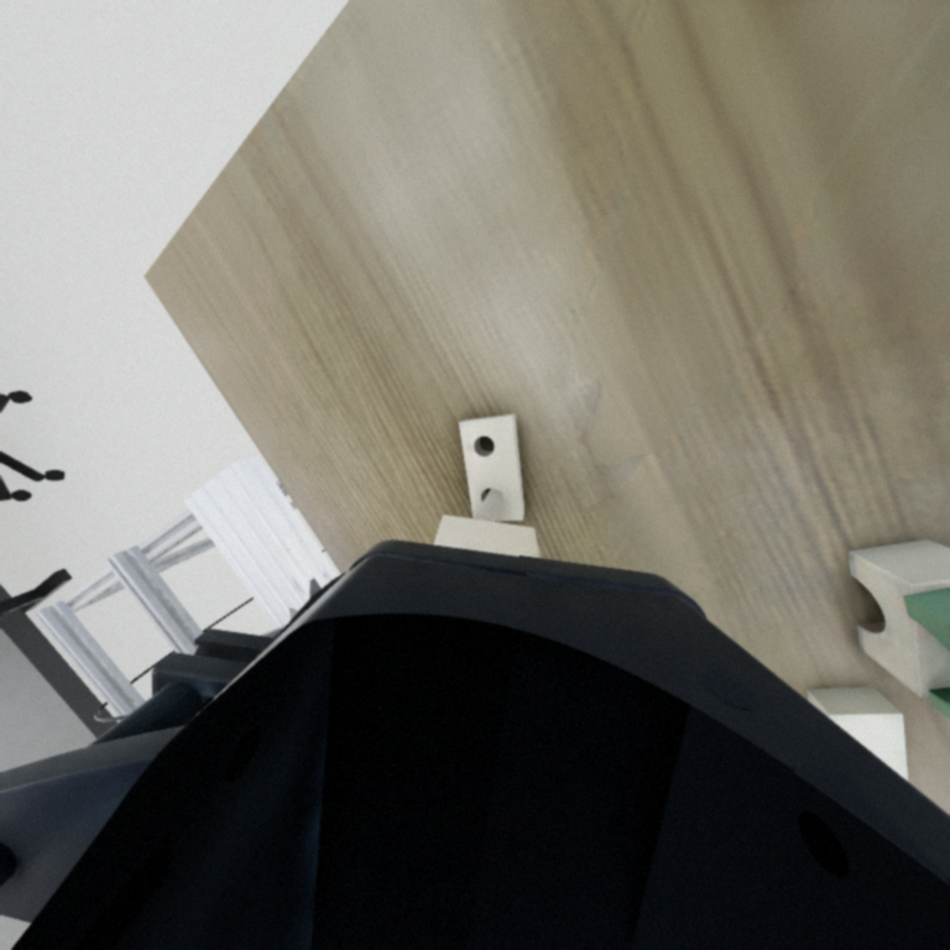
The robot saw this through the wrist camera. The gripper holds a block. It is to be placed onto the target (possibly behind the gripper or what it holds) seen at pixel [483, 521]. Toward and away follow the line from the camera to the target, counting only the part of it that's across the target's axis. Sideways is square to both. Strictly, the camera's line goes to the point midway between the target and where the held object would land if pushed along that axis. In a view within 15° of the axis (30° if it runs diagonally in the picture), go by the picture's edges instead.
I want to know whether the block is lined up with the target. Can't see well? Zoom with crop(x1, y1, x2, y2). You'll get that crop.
crop(410, 460, 570, 620)
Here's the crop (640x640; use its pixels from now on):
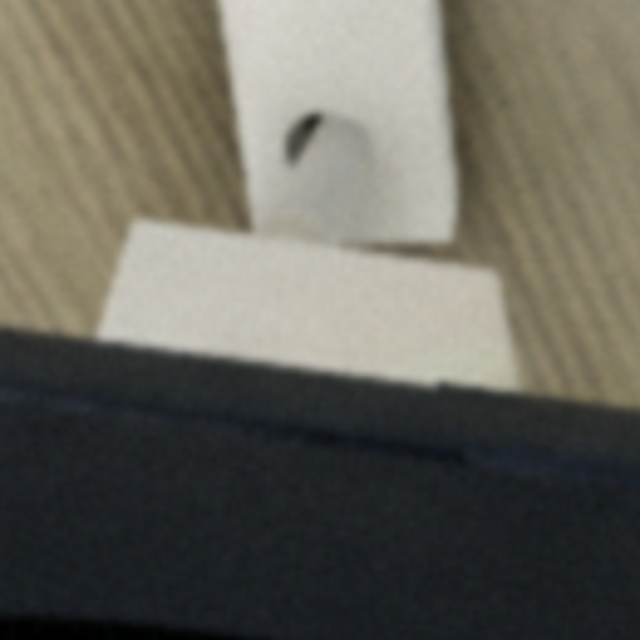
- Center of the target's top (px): (295, 245)
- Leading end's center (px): (293, 384)
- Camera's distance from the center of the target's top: 13.7 cm
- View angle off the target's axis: 27 degrees
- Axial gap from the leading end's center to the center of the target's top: 36 mm
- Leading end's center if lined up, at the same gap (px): (214, 418)
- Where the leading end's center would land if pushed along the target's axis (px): (356, 217)
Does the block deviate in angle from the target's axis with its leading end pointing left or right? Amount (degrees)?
Left, 11 degrees
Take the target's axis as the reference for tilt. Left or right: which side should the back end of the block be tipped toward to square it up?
Left
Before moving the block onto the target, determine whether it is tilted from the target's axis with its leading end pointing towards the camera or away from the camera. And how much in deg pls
Towards, 5 degrees
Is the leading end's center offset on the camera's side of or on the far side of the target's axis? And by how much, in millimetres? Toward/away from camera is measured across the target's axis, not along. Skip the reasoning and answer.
Camera's side, 6 mm
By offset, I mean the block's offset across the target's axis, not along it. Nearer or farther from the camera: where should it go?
farther
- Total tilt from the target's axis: 12 degrees
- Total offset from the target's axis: 8 mm
